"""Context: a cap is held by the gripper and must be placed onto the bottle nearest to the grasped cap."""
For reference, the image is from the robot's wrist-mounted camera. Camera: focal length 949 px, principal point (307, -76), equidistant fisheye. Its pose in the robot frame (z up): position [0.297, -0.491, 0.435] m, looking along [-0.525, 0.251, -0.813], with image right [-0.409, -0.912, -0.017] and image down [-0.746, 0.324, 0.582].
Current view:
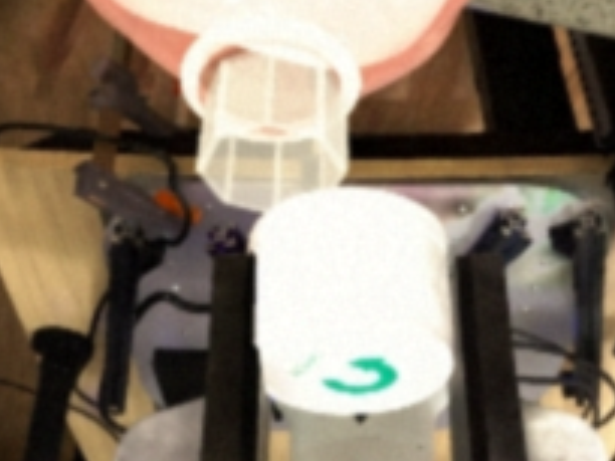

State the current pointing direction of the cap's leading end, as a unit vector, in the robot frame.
[-0.01, 0.00, -1.00]
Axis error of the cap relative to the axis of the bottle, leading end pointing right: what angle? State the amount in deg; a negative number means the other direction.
0
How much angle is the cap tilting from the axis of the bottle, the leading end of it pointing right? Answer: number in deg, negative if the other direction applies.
0
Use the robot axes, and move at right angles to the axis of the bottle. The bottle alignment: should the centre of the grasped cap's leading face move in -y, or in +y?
+y
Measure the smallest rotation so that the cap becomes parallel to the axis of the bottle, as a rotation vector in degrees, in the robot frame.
[0, -1, 0]
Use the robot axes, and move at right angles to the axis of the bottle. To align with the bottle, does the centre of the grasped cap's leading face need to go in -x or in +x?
+x
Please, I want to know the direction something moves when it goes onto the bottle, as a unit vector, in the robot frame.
[0.00, 0.00, -1.00]
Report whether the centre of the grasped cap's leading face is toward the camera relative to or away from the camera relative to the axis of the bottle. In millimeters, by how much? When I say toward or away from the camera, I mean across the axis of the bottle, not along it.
Away, 1.2 mm
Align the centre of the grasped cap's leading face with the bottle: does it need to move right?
No
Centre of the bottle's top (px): (272, 170)
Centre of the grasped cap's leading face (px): (348, 246)
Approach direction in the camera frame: [0.02, -0.58, 0.81]
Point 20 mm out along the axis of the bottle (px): (266, 270)
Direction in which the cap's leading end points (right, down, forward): [0.02, -0.57, 0.82]
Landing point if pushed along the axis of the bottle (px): (347, 176)
